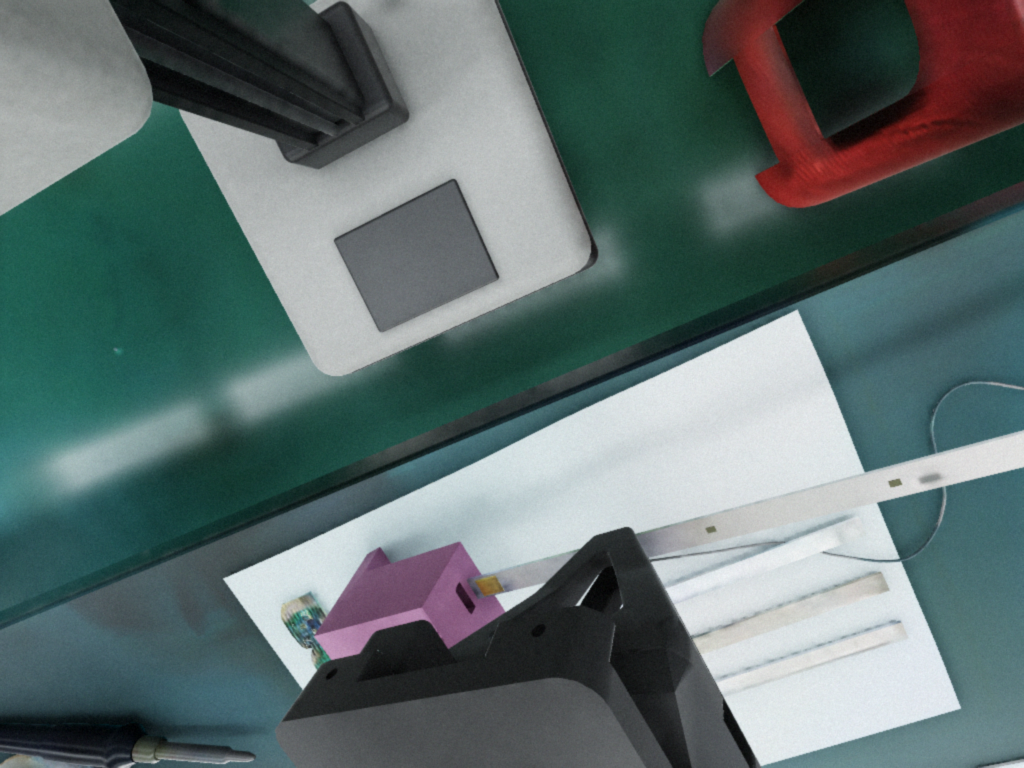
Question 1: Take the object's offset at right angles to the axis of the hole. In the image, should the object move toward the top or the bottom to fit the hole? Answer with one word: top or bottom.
bottom
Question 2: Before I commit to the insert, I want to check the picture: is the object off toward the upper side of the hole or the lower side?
It's off toward the upper side in the picture.
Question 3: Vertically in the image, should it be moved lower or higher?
Lower
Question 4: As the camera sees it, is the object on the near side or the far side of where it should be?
the far side
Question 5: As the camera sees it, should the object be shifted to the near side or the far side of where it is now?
the near side
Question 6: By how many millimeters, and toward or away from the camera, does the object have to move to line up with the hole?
5.4 mm toward the camera.
